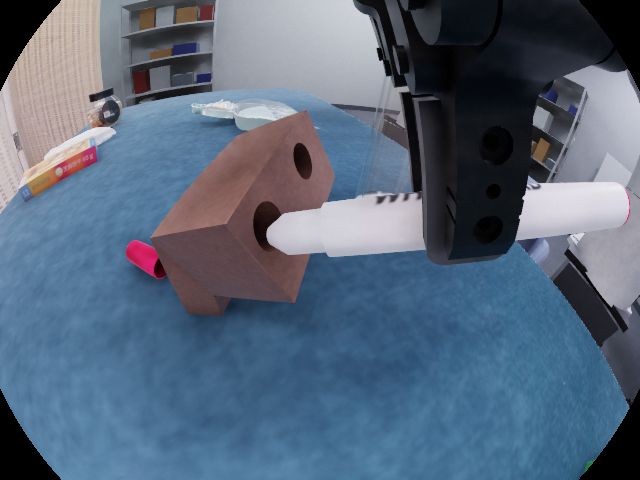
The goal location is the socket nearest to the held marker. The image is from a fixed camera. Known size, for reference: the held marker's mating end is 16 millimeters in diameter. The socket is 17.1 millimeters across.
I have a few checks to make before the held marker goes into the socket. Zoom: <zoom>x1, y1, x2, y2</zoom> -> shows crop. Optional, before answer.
<zoom>220, 120, 450, 350</zoom>
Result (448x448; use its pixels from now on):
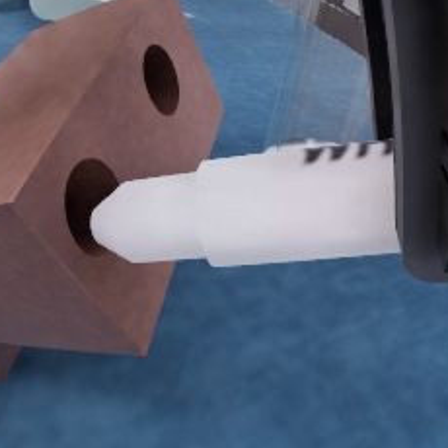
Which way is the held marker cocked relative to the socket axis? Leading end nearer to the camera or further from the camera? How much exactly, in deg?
8 degrees nearer
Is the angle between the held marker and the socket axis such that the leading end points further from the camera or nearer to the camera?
Nearer
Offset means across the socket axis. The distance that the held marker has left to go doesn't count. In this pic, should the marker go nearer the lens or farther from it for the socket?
Farther
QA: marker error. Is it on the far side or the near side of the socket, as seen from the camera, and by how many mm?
Near side, 3 mm
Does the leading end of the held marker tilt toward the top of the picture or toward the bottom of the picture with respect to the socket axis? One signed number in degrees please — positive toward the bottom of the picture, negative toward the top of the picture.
0
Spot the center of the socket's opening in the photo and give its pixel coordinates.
[97, 207]
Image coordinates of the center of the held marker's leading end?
[99, 225]
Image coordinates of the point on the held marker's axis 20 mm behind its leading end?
[217, 212]
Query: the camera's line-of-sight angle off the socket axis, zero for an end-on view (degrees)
53
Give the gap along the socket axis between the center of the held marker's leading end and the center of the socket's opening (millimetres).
2
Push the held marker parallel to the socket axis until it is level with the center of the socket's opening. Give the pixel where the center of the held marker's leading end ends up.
[89, 226]
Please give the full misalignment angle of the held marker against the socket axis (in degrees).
8
